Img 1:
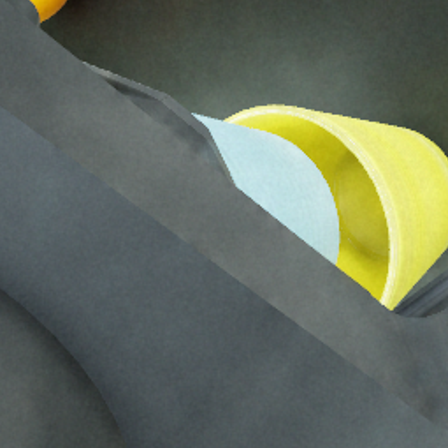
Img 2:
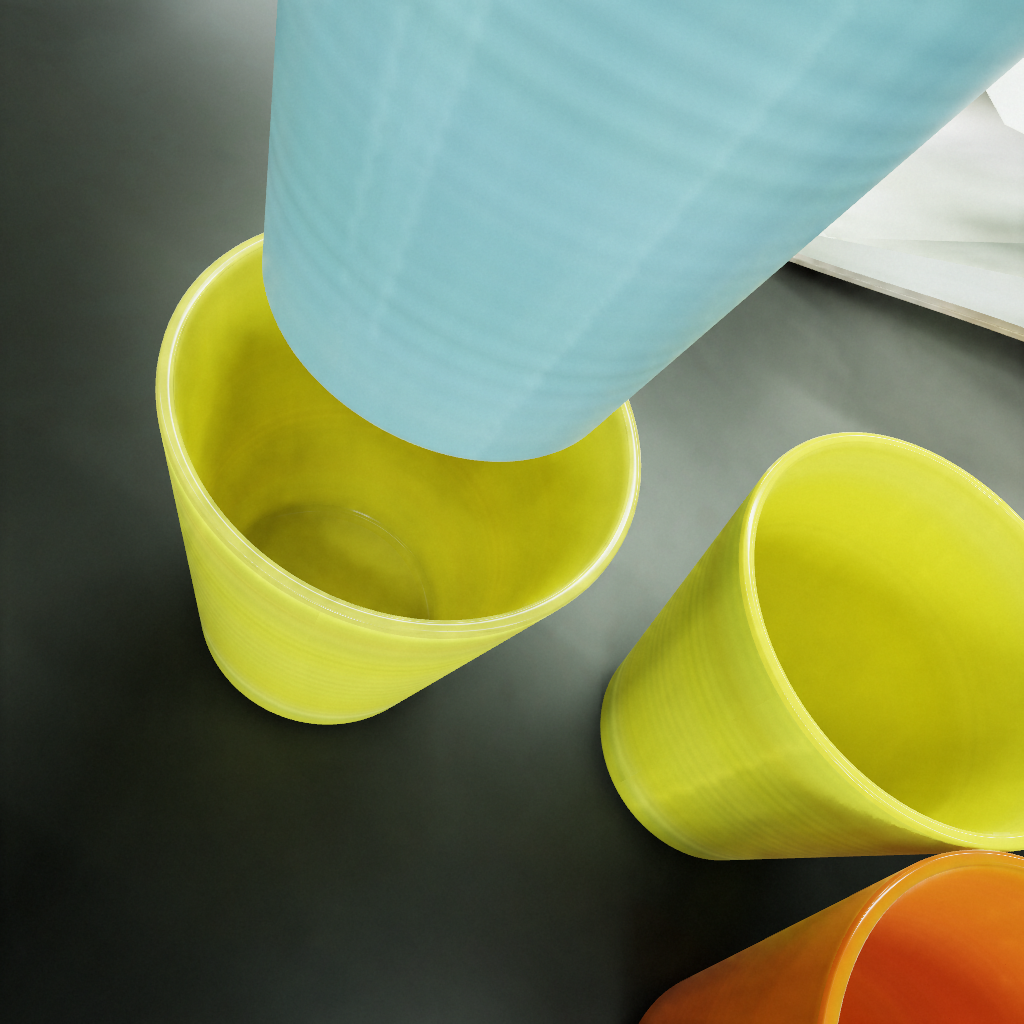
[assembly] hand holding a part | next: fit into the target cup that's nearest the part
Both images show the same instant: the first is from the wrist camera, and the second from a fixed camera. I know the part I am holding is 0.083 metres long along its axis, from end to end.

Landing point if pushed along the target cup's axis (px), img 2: (421, 373)
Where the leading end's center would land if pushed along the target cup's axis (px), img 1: (280, 218)
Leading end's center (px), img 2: (449, 311)
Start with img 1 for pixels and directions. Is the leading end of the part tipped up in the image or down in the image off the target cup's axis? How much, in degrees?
Down, 1°
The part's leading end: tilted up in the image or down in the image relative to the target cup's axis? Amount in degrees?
Down, 1°
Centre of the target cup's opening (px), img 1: (276, 236)
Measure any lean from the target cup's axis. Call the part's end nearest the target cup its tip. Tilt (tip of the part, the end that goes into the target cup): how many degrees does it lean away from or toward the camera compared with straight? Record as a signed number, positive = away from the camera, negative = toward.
5°
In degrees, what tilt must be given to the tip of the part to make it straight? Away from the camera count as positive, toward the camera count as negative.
-5°
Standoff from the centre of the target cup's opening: 0.0151 m
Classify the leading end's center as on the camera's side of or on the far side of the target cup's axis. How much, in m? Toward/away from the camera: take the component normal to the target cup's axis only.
Camera's side, 0.0035 m
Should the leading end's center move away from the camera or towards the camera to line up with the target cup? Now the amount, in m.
Away, 0.0035 m
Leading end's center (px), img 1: (252, 227)
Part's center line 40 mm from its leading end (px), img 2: (570, 74)
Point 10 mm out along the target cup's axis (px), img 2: (438, 363)
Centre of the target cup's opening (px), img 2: (420, 402)
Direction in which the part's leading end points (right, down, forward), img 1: [0.53, -0.05, 0.85]
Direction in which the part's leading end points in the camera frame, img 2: [-0.40, 0.52, 0.76]
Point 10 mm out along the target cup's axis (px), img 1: (257, 242)
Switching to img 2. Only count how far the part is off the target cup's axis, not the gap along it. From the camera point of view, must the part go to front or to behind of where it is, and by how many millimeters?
To front, 5.5 mm
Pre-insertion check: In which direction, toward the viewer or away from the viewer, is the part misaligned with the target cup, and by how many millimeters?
Away from the viewer, 5.5 mm
